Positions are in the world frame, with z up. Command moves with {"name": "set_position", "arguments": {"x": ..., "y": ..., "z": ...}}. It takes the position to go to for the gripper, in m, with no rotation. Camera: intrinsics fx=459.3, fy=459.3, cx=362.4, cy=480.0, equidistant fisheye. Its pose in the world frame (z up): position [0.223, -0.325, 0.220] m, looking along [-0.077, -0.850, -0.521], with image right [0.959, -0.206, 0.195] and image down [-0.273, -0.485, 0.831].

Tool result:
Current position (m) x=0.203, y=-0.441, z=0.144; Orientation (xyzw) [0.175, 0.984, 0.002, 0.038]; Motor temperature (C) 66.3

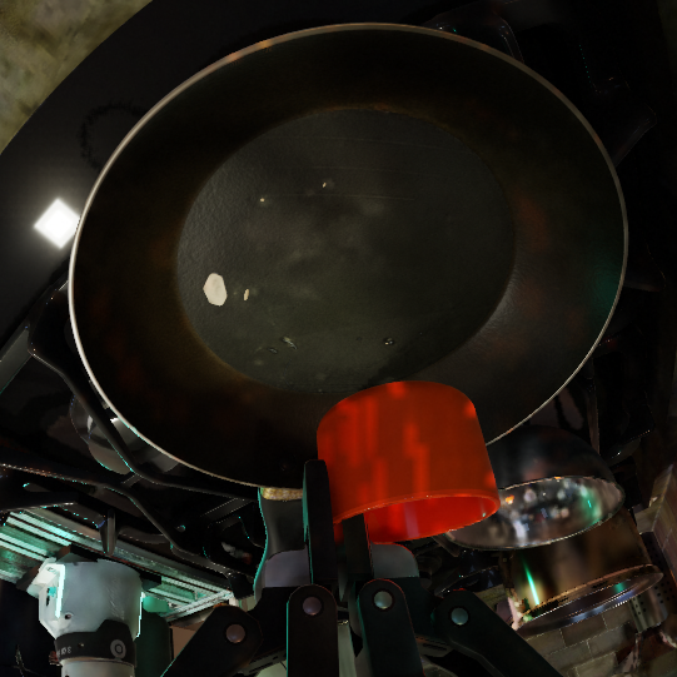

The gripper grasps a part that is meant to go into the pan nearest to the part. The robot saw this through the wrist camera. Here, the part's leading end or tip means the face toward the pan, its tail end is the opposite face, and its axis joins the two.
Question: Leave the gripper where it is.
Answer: {"name": "set_position", "arguments": {"x": 0.203, "y": -0.441, "z": 0.144}}
